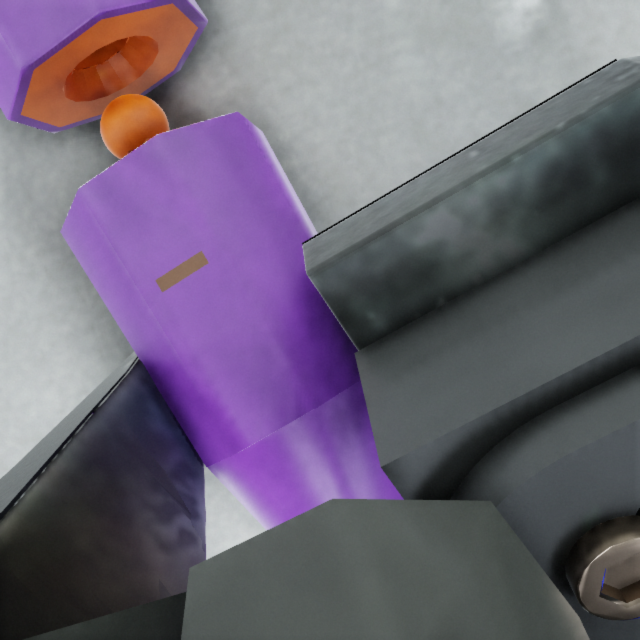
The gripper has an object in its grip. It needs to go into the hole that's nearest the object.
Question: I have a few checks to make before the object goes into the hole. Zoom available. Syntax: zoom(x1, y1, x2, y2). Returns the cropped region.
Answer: zoom(0, 0, 380, 380)
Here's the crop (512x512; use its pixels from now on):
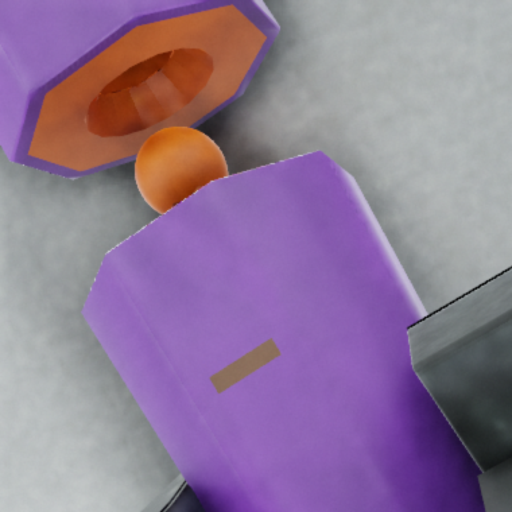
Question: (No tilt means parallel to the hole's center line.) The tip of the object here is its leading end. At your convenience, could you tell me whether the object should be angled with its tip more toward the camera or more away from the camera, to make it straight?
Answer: Toward
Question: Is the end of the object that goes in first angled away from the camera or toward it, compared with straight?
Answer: away
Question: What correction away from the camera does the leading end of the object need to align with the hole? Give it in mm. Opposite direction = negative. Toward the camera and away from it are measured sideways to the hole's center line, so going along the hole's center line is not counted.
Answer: -0.3
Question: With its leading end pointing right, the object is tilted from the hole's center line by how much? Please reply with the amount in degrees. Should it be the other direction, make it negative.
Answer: +2
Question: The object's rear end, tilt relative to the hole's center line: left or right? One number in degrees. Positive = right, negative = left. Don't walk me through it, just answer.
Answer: -2
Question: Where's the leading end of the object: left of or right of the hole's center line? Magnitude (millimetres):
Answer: 1.7 mm left
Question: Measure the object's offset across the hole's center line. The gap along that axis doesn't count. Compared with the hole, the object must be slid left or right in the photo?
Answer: Right
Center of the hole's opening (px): (150, 93)
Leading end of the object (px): (159, 135)
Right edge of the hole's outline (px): (210, 58)
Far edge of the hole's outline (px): (164, 116)
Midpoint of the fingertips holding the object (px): (344, 419)
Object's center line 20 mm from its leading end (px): (241, 276)
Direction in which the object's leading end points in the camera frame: [-0.50, -0.86, 0.05]
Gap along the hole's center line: 4.9 mm
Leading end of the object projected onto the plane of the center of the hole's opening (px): (138, 101)
